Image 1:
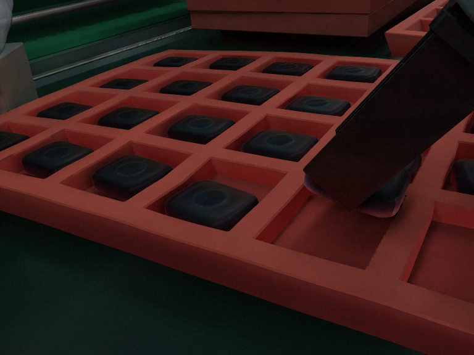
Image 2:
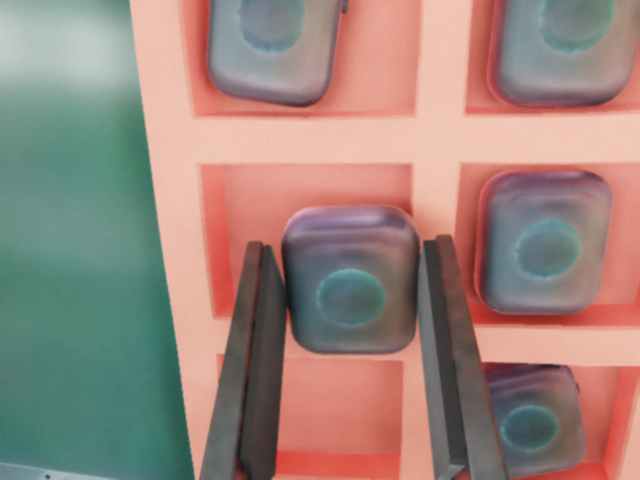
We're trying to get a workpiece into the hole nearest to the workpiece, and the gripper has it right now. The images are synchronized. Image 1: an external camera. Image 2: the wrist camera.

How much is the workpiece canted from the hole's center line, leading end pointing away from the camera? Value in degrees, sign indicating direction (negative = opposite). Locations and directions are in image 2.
-11
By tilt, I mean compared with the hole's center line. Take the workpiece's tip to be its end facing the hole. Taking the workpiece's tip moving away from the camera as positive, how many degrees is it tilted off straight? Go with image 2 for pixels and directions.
-11°
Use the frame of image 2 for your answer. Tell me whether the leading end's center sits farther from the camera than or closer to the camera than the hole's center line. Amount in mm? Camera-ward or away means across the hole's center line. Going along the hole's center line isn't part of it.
2.5 mm farther
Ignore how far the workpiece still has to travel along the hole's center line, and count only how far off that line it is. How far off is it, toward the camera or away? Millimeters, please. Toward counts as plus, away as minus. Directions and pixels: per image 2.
-2.5 mm
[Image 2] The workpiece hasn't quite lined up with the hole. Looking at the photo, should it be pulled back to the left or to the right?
It should be pulled back to the left.
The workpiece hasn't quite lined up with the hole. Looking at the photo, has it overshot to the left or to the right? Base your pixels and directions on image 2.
It has overshot to the right.
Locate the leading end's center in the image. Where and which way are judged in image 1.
(354, 187)
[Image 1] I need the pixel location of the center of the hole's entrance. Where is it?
(333, 216)
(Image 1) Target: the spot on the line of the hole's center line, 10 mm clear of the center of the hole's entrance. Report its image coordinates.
(334, 199)
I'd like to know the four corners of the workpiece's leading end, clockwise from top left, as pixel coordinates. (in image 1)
(323, 156), (409, 185), (391, 224), (297, 189)
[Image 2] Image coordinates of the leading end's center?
(351, 274)
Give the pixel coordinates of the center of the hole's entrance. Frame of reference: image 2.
(306, 247)
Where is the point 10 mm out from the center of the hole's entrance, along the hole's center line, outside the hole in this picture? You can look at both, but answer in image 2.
(303, 257)
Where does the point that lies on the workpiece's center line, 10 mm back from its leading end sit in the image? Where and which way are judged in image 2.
(351, 293)
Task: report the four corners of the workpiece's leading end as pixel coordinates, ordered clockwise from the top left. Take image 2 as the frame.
(282, 205), (417, 202), (412, 334), (296, 334)
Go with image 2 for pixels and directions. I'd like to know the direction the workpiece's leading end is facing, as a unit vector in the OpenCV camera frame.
[0.08, -0.48, 0.87]
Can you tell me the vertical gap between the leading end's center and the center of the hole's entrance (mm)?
10.1
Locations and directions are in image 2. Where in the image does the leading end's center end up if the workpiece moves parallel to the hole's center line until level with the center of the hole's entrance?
(352, 263)
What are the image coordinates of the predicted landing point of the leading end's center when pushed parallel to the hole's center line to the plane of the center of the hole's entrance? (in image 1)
(354, 203)
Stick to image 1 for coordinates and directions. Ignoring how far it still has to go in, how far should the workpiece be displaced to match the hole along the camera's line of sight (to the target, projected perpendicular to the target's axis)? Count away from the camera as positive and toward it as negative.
-12.4 mm
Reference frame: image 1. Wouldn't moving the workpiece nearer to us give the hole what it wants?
Yes
